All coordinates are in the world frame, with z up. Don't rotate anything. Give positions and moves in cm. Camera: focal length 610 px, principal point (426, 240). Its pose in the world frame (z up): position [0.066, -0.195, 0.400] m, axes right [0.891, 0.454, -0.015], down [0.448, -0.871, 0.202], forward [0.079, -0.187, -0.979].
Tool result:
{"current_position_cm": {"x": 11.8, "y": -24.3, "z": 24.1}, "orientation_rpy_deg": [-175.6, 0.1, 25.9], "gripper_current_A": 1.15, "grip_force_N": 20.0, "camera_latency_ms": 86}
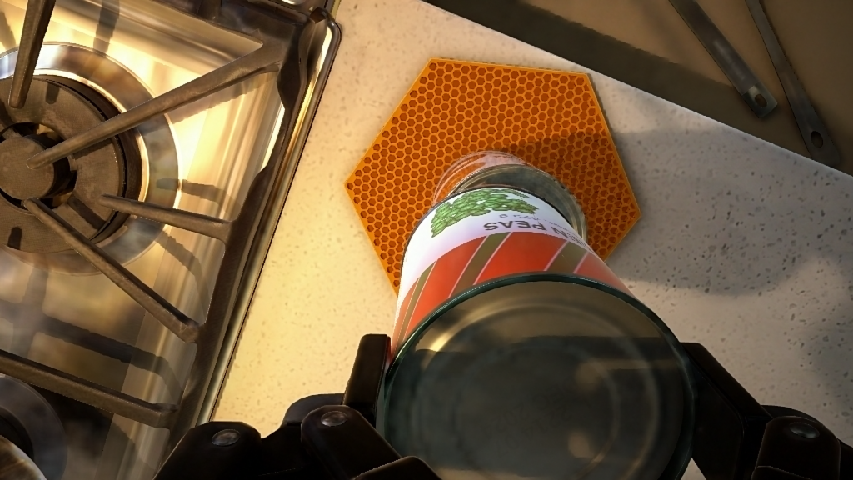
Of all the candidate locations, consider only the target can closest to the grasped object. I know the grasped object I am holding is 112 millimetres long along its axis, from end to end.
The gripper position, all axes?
{"x": 11.8, "y": -24.3, "z": 24.1}

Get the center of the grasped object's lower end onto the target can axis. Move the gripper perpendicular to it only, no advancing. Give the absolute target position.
{"x": 12.6, "y": -23.3, "z": 24.1}
